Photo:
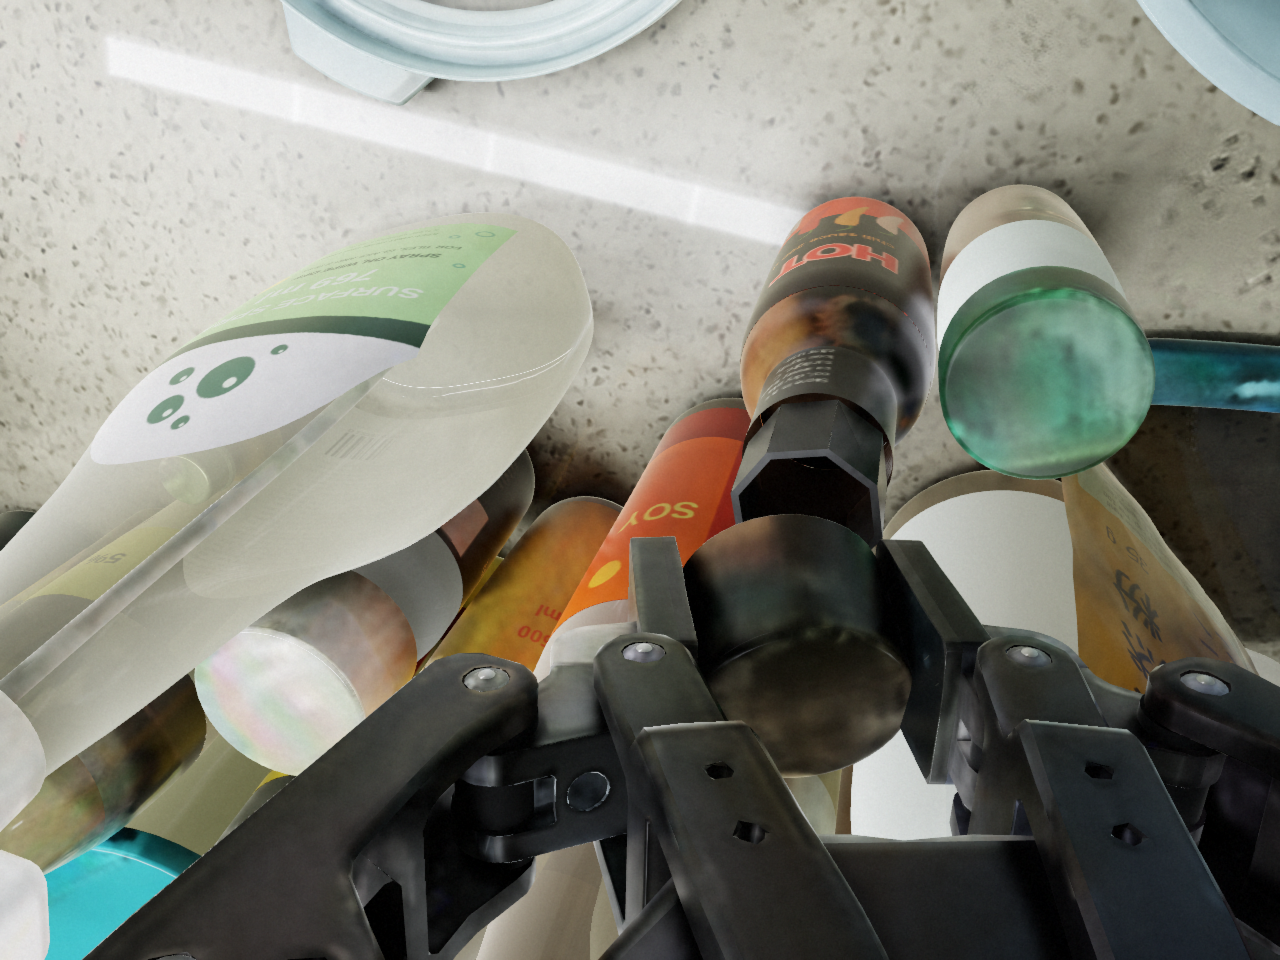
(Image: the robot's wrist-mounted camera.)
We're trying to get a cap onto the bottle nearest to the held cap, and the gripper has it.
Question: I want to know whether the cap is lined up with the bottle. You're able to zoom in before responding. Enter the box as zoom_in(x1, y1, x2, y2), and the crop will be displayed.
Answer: zoom_in(590, 420, 980, 810)
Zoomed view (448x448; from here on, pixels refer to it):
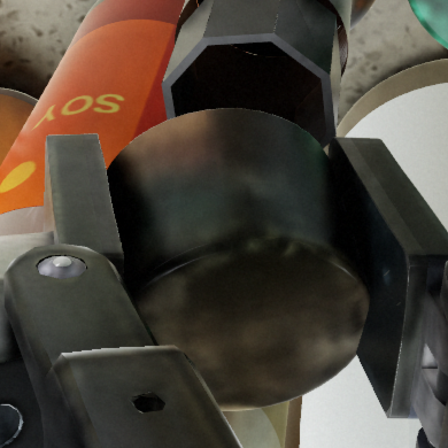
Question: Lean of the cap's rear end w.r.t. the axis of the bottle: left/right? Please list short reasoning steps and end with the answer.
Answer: Leading end at (215, 197)
20 mm back along its center line: (235, 306)
If it were straight, that would be at (195, 283)
The difference has a component of 44.6 px right
At about 7.9 px/mm, that's 44.6 / 7.9 = 5.6 mm
Its rear end leans asin(5.6 / 20) = 16° that way, so its leading end points left
=> Right
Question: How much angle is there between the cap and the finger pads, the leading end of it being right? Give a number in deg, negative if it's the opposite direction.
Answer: 0
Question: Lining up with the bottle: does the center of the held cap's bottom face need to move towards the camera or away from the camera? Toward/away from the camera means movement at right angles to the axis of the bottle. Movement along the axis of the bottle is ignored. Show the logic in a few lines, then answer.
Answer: Leading end at (215, 197), bottle at (247, 109)
Gap along the axis ≈ 23.7 mm
Pushed straight on, it lands at (233, 114)
Its miss has a component of 8.7 px away from the camera
Scale that way ≈ 5.45 px/mm
Offset = 8.7 / 5.45 = 1.6 mm
=> Towards
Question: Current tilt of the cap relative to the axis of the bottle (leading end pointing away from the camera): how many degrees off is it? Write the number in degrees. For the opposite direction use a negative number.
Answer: -9
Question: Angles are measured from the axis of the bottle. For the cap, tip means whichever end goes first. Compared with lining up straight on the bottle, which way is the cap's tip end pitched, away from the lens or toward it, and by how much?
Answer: Toward the lens, 9°
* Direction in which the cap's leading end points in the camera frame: [-0.03, -0.62, 0.78]
